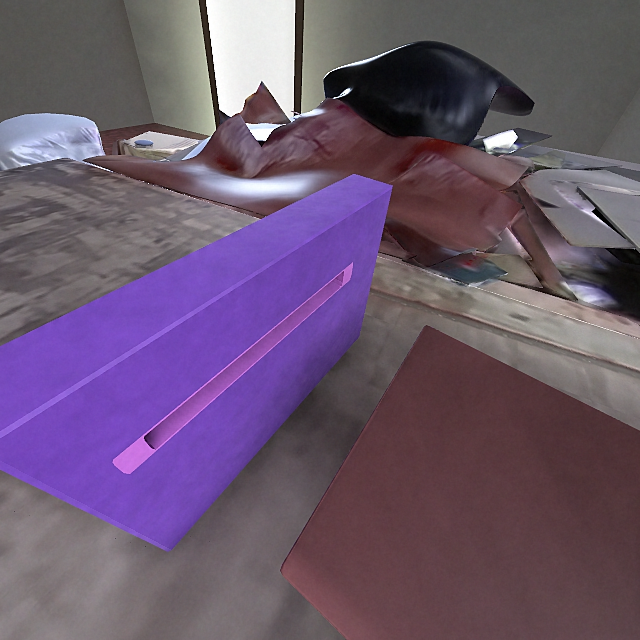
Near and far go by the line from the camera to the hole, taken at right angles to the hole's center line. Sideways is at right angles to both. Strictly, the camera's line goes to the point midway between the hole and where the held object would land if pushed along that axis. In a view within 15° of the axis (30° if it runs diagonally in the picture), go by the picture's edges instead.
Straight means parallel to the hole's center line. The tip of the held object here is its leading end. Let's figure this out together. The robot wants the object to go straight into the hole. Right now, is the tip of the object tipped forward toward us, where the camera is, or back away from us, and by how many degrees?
Forward toward us, 2.4 degrees.

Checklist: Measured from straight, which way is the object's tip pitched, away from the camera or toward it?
The tip is pitched 2.4° toward the camera.

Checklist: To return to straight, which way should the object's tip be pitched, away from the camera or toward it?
The tip should be pitched 2.4° away from the camera.

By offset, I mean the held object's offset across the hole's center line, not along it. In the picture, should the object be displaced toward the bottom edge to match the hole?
No
